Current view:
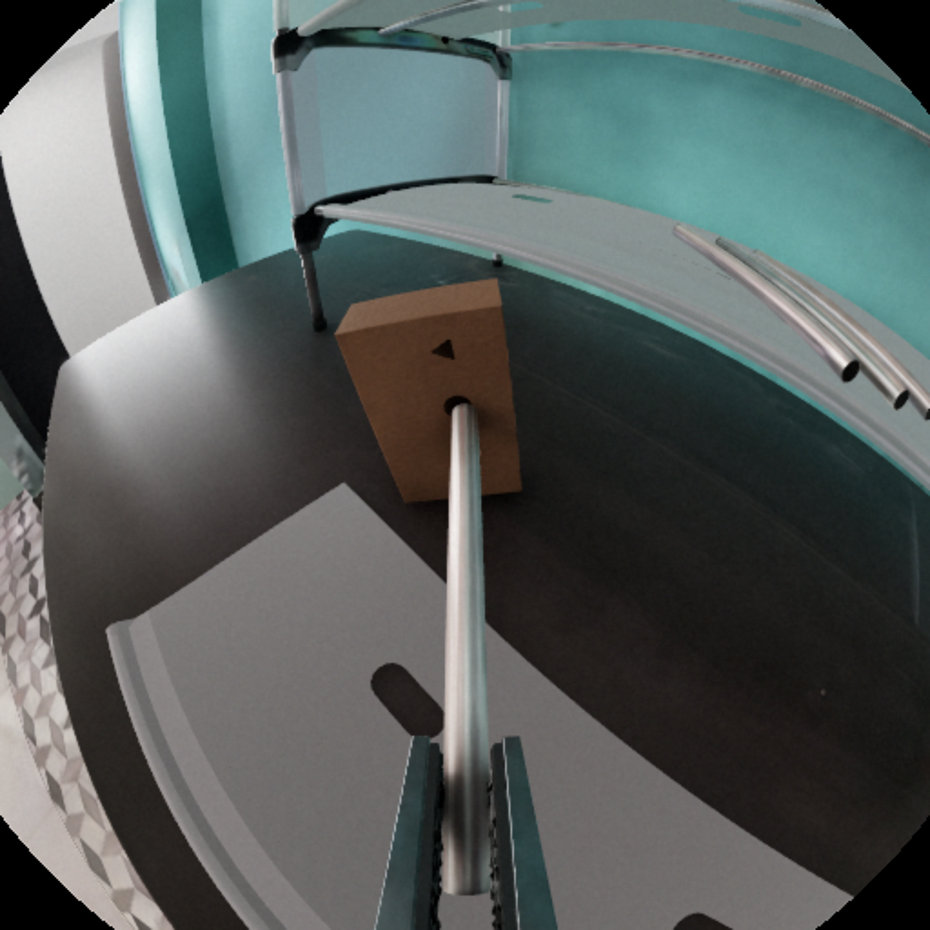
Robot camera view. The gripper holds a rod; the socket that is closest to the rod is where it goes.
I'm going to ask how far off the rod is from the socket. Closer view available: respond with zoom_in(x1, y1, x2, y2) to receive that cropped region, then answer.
zoom_in(390, 340, 580, 530)
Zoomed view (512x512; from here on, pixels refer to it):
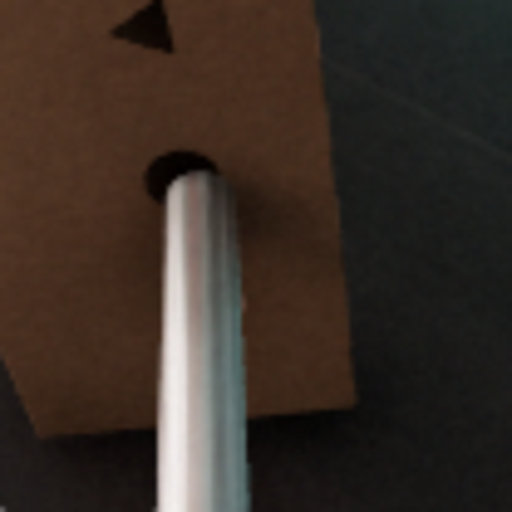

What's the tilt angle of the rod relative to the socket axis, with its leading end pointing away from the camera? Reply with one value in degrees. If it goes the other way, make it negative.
1

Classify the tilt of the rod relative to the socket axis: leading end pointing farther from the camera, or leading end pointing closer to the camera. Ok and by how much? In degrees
1° farther

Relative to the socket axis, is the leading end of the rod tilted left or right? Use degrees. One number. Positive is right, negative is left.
0

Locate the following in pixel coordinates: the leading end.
(201, 198)

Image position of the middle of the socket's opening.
(182, 180)

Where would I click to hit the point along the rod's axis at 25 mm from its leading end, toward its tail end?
(201, 301)

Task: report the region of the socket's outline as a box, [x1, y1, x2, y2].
[144, 150, 221, 209]

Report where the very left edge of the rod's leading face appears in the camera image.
(166, 197)

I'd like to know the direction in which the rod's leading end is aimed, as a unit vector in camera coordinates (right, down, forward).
[0.00, -0.72, 0.70]

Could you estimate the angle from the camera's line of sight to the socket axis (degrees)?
38

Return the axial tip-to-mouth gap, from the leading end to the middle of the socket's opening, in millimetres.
1.2

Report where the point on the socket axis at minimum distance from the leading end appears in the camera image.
(182, 185)
